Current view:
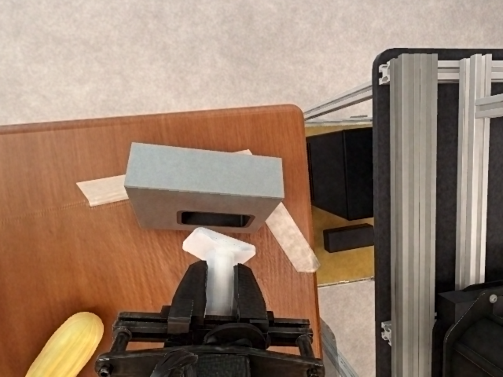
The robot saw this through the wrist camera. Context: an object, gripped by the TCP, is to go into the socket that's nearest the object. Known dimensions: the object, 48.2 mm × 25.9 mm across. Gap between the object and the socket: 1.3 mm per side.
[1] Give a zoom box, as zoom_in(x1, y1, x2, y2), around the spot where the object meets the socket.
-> zoom_in(160, 187, 350, 377)
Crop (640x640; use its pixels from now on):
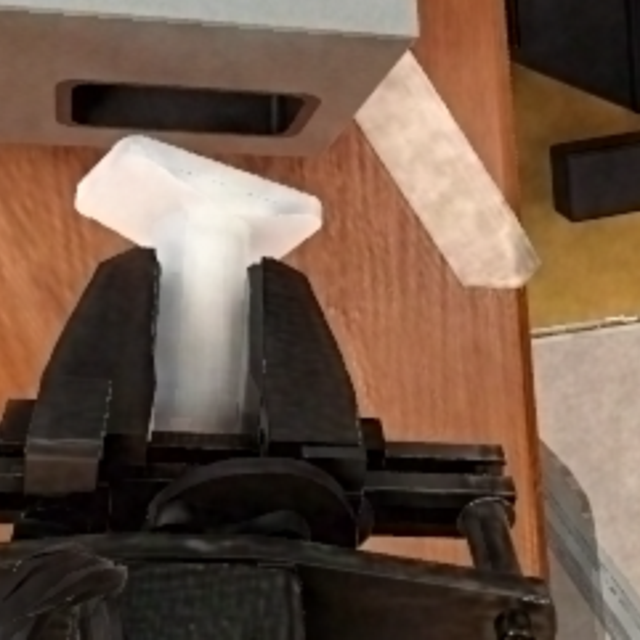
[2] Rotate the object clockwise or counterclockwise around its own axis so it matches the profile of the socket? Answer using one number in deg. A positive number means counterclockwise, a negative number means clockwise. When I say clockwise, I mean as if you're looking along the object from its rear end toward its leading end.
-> +23
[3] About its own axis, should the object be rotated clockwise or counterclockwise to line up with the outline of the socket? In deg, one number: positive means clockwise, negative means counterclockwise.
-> -23
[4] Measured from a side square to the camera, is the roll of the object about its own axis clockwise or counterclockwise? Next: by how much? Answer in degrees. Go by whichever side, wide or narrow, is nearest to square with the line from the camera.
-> Clockwise, 29°
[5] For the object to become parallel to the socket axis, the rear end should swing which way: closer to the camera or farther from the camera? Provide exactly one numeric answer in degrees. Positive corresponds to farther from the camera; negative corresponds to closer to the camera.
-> +18
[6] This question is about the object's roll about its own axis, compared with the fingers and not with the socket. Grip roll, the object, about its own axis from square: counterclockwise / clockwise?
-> Clockwise
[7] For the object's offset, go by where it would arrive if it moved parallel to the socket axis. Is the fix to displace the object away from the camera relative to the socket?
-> Yes
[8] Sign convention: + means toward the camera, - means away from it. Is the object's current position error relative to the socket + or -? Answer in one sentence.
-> The error is +.
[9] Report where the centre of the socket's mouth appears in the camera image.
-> (185, 111)
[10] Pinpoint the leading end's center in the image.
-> (202, 194)
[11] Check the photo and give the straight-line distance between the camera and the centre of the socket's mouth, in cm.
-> 22.8 cm
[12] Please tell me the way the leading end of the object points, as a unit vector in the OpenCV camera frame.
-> [-0.03, -0.73, 0.68]
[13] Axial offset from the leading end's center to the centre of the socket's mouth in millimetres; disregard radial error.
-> 21.1 mm
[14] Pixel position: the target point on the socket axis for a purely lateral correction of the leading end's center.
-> (182, 202)
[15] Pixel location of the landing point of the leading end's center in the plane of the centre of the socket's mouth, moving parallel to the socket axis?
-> (205, 101)
